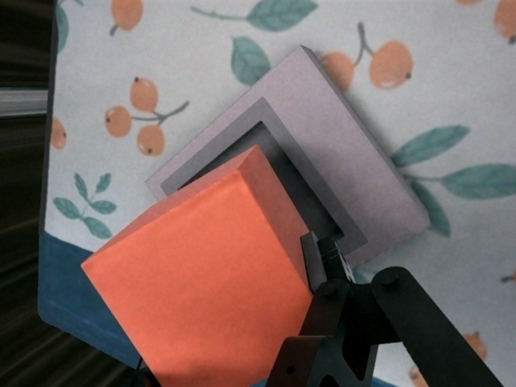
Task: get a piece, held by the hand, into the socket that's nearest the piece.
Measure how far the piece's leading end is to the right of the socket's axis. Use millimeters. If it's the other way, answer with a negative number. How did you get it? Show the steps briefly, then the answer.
Leading end at x=237, y=237, socket at x=253, y=213
Gap along the axis ≈ 21.7 mm
Pushed straight in, it lands at x=251, y=223
Its miss has a component of 2.0 px to the left
Scale that way ≈ 1.69 px/mm
Offset = 2.0 / 1.69 = 1.2 mm
Answer: -1.2

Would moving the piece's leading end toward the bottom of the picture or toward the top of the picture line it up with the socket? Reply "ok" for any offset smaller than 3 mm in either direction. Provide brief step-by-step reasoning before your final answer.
Leading end at x=237, y=237, socket at x=253, y=213
Gap along the axis ≈ 21.7 mm
Pushed straight in, it lands at x=251, y=223
Its miss has a component of 10.9 px toward the bottom of the picture
Scale that way ≈ 1.69 px/mm
Offset = 10.9 / 1.69 = 6.4 mm
Answer: Up

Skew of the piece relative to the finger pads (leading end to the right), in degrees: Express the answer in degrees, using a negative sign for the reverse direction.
0

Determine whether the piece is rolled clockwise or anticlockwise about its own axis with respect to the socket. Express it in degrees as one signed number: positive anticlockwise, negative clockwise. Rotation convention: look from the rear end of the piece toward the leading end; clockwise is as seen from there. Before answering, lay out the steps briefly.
Across its leading end, its midline runs from x=199, y=177 to x=272, y=293
Matched to the socket, that would run from x=191, y=183 to x=280, y=289
So it's rolled about 8° clockwise
Answer: -8

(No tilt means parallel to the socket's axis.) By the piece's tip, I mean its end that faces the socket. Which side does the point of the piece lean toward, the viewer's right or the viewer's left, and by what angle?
The viewer's left, 14°
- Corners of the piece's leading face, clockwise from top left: x=145, y=209, x=257, y=143, x=330, y=265, x=219, y=319
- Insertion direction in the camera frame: [0.33, -0.25, 0.91]
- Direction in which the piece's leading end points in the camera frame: [0.09, -0.26, 0.96]
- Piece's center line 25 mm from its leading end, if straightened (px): x=216, y=257
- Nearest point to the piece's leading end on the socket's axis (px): x=239, y=225
